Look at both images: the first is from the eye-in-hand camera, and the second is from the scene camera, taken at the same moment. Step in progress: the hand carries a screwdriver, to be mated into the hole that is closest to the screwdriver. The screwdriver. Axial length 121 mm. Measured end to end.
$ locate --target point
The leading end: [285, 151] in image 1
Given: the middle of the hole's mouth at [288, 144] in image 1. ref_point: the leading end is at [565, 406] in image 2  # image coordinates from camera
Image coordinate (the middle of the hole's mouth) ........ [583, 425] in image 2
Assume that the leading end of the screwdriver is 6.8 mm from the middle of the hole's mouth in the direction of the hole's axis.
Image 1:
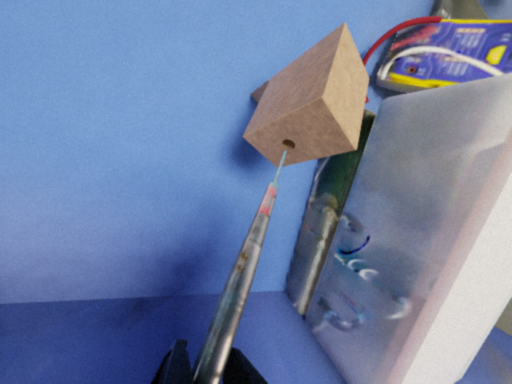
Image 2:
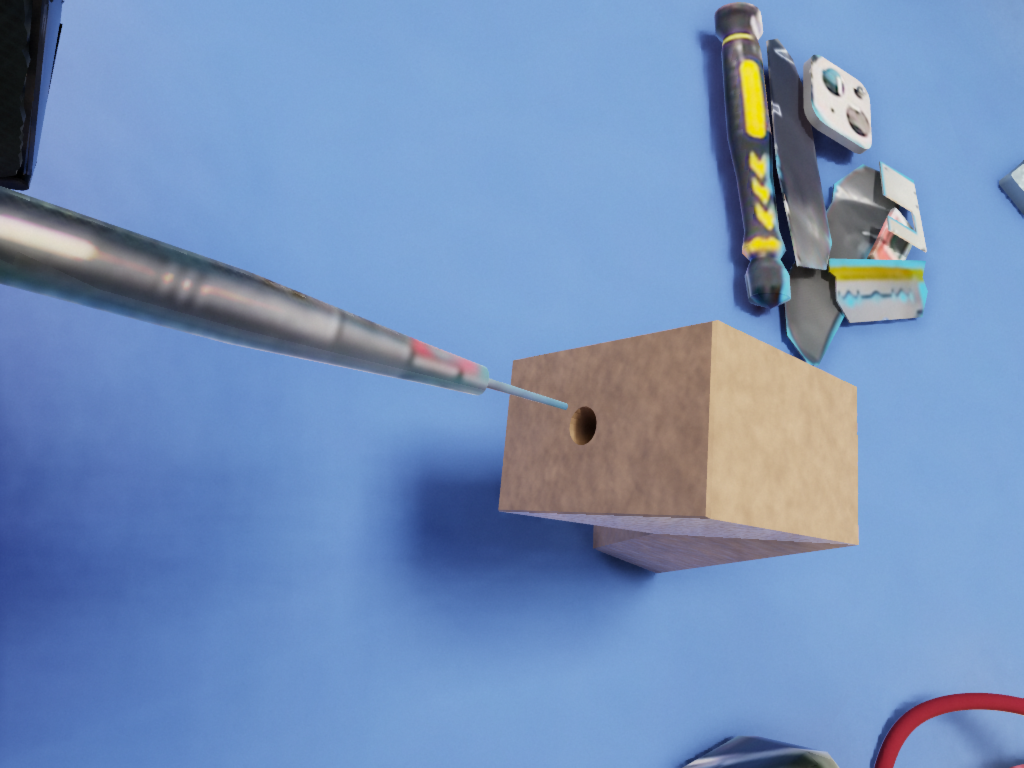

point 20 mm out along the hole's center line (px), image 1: [277, 177]
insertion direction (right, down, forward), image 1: [0.34, -0.87, 0.36]
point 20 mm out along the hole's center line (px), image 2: [498, 403]
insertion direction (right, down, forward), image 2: [0.74, 0.22, 0.63]
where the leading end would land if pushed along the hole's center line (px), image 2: [592, 414]
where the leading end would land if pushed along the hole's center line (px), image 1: [289, 140]
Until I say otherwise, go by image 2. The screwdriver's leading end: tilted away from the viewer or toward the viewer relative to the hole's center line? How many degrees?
0 degrees
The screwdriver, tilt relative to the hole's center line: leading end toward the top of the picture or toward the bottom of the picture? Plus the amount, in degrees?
down, 1 degree
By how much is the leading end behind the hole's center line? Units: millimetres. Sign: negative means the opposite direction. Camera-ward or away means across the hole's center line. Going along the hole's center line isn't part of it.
-1
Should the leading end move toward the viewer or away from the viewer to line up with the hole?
away
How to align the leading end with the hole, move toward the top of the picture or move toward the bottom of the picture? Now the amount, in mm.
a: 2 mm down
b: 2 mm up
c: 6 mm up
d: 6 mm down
a
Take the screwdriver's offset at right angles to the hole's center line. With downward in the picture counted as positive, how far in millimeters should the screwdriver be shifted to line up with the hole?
+2 mm
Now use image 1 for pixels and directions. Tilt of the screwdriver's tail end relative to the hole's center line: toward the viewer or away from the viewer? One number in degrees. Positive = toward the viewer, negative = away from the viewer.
1
